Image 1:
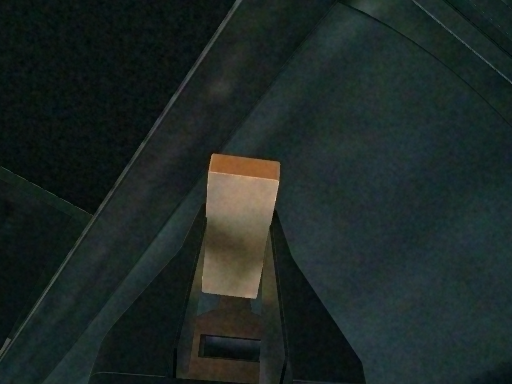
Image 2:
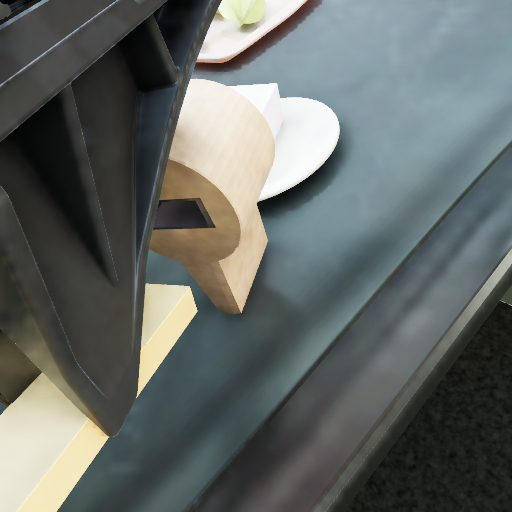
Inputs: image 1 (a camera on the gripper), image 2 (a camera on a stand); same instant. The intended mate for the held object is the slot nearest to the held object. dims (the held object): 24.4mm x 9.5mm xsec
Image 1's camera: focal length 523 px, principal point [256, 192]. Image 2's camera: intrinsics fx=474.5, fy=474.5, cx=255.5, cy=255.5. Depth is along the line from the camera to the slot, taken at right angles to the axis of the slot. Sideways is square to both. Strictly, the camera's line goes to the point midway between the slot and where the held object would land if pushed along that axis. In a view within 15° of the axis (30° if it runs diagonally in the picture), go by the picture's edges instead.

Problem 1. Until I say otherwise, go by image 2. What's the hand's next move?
Tilt the held object's back end 10° right and 13° away from the camera, pivoting on its leading end. Turn it 2° counterclockwise, as seen from its back end. Shift the held object 0.0106 m left and 0.0039 m towards the camera. Then push it straight in.
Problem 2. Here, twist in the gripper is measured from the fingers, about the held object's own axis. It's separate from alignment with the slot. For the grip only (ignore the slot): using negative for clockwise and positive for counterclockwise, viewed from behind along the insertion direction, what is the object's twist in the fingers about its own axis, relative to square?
-2°
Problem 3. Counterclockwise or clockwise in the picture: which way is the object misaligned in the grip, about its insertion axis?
clockwise
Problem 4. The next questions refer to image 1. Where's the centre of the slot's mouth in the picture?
[233, 348]
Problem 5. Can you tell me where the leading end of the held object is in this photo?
[230, 286]
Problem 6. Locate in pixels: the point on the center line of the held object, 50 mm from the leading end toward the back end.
[239, 214]
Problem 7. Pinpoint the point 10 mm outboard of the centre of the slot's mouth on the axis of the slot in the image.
[235, 332]
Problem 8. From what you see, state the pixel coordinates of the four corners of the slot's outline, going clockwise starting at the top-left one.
[205, 336], [262, 341], [262, 361], [203, 355]
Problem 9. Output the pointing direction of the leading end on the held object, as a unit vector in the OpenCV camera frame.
[-0.10, 0.68, 0.72]
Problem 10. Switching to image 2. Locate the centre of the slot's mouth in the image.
[169, 214]
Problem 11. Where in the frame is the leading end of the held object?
[162, 295]
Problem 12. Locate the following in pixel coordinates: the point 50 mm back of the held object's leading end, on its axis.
[61, 418]
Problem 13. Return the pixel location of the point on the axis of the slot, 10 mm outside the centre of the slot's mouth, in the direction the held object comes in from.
[157, 235]
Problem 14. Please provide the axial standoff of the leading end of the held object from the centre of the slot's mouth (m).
0.0276 m
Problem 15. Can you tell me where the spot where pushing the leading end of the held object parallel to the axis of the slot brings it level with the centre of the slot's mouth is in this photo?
[193, 234]
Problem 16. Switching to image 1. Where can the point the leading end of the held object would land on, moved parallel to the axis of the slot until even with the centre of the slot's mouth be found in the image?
[224, 331]
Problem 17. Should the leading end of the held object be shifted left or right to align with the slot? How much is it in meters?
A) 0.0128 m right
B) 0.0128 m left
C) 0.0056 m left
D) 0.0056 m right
D
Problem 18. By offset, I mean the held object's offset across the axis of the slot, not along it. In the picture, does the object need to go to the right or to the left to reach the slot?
It needs to go to the right.
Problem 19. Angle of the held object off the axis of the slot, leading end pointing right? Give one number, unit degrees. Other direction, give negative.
0
